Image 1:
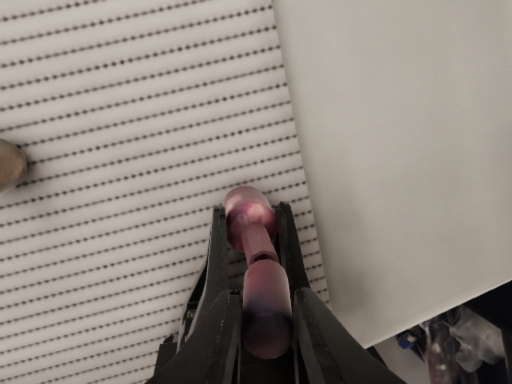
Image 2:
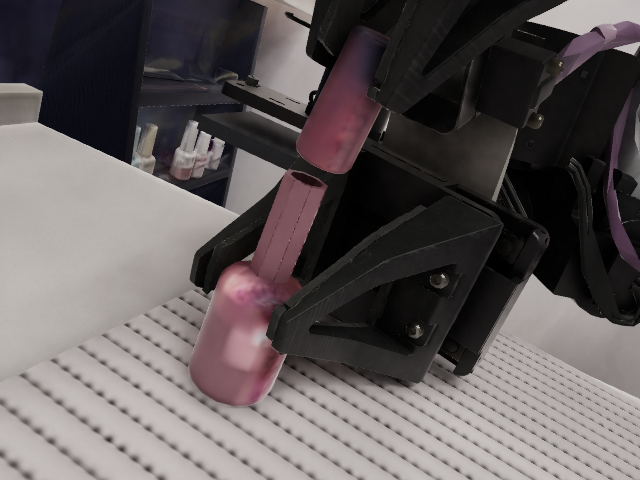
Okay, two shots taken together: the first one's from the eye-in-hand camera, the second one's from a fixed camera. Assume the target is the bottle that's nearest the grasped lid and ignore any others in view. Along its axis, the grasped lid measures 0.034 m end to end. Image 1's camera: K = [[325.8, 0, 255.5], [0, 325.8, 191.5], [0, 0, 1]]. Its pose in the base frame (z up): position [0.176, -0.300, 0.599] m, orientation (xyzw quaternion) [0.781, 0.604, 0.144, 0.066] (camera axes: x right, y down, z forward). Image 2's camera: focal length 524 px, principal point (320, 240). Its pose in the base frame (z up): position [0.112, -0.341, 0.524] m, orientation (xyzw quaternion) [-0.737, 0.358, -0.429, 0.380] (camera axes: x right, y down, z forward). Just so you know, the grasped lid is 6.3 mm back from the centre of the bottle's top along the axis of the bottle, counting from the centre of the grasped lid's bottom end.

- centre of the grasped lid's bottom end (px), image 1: (265, 279)
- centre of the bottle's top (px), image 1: (264, 264)
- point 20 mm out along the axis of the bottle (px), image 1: (274, 294)
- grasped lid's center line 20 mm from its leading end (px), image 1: (266, 308)
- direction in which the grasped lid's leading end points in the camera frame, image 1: [0.01, -0.19, 0.98]
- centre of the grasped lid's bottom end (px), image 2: (322, 158)
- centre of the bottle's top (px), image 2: (306, 179)
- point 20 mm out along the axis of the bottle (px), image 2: (334, 107)
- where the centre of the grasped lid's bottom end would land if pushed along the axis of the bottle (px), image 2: (313, 179)
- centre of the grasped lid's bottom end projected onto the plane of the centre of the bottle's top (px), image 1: (262, 270)
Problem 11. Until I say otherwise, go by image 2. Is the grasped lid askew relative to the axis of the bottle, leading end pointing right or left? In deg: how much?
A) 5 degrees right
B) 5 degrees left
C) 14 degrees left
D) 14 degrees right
B
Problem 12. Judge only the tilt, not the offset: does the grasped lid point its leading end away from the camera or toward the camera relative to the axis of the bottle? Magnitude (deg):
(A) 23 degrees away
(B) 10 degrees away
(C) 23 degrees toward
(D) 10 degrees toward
B
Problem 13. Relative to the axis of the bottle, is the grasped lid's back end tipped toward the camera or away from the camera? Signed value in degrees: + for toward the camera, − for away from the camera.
10
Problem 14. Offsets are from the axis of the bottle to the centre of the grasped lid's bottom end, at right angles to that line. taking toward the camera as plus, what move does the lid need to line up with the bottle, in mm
+1.9 mm
